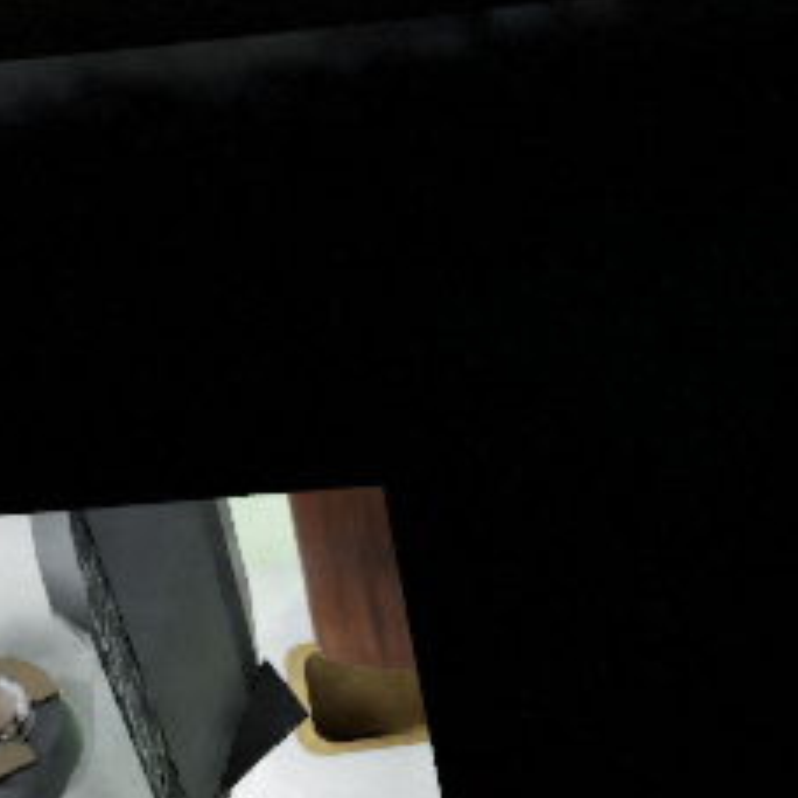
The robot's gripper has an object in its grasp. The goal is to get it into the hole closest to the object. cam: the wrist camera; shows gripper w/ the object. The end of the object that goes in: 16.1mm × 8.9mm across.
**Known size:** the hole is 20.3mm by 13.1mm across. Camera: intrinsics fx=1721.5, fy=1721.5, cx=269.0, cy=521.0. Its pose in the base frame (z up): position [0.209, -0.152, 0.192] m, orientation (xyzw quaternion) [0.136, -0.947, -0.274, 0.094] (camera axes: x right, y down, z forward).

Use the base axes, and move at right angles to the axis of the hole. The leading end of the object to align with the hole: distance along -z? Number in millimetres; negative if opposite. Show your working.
Move right ≈ 0.7 mm, along [-0.94, -0.27, 0.21]
Move to the far side ≈ -2.8 mm, along [-0.06, -0.48, -0.87]
z: 0.7 × 0.21 + -2.8 × -0.87 = 2.6 mm
Answer: -2.6

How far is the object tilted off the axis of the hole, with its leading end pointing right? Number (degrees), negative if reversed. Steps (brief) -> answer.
Leading end at [384, 642]
30 mm back along its center line: [366, 522]
If it were straight, that would be at [394, 520]
The difference has a component of 28.4 px left
At about 9.08 px/mm, that's 28.4 / 9.08 = 3.1 mm
Its tail end leans asin(3.1 / 30) = 6° that way, so its leading end points right
Answer: 6

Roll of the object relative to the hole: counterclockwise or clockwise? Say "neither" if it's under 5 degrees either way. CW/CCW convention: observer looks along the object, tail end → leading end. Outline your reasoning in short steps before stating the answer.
Across its leading end, its midline runs from [332, 636] to [438, 648]
Matched to the hole, that would run from [331, 652] to [437, 633]
So it's rolled about 19° clockwise
Answer: clockwise

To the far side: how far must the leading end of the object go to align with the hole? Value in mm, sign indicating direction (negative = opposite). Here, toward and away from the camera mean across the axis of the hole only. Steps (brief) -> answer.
Leading end at [384, 642], hole at [386, 688]
Gap along the axis ≈ 7.5 mm
Pushed straight in, it lands at [382, 668]
Its miss has a component of 19.5 px to the far side
Scale that way ≈ 7.04 px/mm
Offset = 19.5 / 7.04 = 2.8 mm
Answer: -2.8

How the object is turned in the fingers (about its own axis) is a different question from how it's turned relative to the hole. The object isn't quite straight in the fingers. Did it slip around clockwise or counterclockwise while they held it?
It slipped around clockwise, 14 degrees.

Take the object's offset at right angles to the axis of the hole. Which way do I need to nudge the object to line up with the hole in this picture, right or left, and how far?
Right, 0.7 mm

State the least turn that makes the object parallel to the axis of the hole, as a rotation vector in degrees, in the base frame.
[1, -3, -5]

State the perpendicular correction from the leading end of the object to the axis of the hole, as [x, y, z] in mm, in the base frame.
[-0.5, 1.1, 2.6]
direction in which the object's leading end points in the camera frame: [0.13, 0.50, 0.86]
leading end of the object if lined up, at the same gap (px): [388, 663]
